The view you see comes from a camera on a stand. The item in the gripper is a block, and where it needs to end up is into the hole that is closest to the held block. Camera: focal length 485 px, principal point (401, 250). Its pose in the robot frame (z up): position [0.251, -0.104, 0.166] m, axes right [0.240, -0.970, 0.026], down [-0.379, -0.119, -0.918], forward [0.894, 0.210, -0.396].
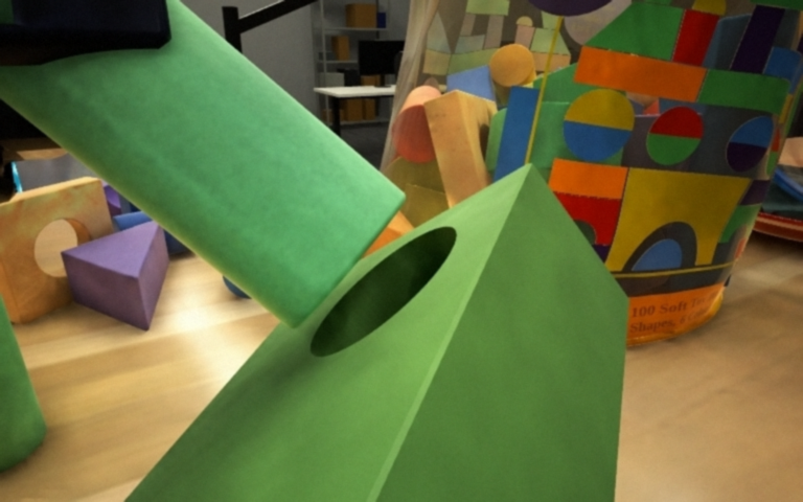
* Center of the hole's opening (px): (381, 287)
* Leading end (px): (351, 262)
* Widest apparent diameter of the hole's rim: 189 px
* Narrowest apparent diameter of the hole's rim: 49 px
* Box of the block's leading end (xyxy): [294, 197, 408, 331]
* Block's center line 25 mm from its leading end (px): (259, 185)
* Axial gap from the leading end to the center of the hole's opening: 8.2 mm
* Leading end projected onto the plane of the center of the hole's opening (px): (375, 290)
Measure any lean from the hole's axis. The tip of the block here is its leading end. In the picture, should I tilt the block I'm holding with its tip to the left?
Yes
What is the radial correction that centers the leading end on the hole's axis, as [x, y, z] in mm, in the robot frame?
[-0.2, -1.3, 1.1]
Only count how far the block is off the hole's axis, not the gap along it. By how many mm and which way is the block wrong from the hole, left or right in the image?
1.4 mm left
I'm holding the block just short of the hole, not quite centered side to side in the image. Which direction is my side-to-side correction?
Rightward.
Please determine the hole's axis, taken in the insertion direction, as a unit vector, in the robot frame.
[0.07, -0.65, -0.76]
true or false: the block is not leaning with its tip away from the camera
true
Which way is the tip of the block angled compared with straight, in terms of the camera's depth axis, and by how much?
Toward the camera, 7.5°
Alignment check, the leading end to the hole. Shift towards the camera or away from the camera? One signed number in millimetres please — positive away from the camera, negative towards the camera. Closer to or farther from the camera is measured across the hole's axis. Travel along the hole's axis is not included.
-1.0
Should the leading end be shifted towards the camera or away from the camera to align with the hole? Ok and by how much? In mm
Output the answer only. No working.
1.0 mm towards
